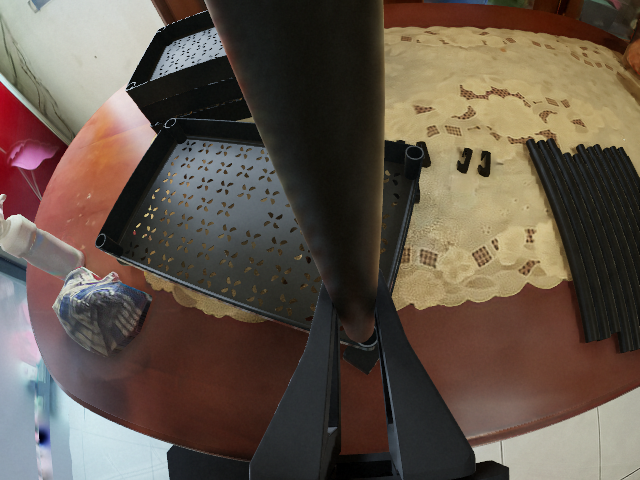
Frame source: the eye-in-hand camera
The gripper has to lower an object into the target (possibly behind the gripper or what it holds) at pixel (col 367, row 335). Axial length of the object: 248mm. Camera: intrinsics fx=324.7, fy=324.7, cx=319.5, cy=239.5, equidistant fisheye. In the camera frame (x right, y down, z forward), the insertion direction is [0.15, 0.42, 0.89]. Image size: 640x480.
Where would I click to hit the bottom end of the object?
(360, 332)
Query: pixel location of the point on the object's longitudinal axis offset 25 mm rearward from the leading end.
(359, 325)
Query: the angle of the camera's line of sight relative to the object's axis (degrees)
9
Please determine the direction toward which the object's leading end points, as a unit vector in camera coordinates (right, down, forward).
[0.14, 0.42, 0.89]
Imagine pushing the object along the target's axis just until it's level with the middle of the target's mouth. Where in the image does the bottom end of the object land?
(361, 338)
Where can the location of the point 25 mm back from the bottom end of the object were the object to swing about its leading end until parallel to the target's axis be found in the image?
(358, 325)
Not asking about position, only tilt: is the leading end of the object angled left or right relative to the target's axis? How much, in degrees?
1° left
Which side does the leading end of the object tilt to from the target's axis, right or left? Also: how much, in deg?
1° left
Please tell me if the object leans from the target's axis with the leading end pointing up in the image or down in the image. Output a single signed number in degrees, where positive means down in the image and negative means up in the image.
0
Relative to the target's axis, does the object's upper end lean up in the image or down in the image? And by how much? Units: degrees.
0°
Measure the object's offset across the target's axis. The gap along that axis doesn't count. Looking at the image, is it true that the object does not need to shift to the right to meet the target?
No
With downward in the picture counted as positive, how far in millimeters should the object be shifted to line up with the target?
-2.1 mm
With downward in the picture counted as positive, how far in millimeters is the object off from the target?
+2.1 mm
